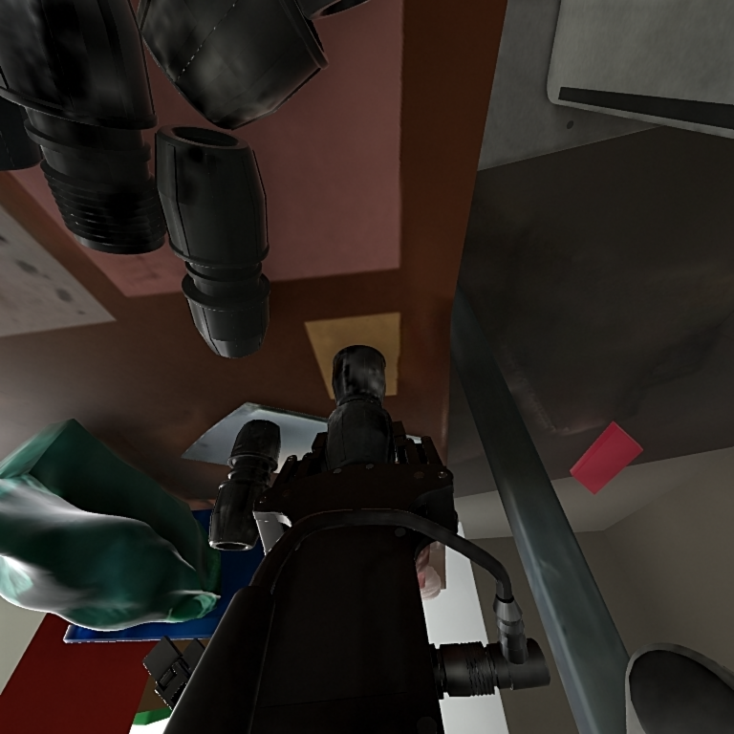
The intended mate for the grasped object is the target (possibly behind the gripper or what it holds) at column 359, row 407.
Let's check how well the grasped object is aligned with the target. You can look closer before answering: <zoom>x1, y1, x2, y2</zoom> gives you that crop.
<zoom>270, 350, 420, 500</zoom>
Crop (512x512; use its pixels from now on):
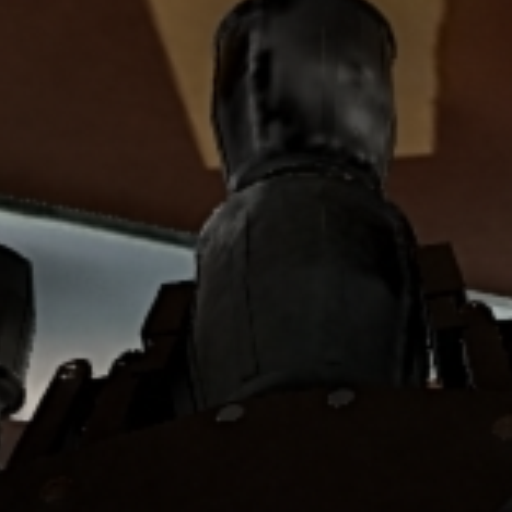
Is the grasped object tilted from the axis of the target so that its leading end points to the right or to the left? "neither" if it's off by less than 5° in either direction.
neither
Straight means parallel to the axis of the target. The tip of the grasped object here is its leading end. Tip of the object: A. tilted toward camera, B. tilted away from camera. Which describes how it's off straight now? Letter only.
B
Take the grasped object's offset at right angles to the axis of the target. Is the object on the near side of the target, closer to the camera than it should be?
Yes
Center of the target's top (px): (305, 197)
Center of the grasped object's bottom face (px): (308, 263)
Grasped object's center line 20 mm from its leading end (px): (310, 333)
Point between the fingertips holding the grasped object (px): (310, 310)
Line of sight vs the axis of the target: 55°
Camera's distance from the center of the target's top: 22.0 cm
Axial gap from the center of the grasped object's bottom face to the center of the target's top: 20 mm
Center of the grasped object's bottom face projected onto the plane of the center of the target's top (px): (307, 186)
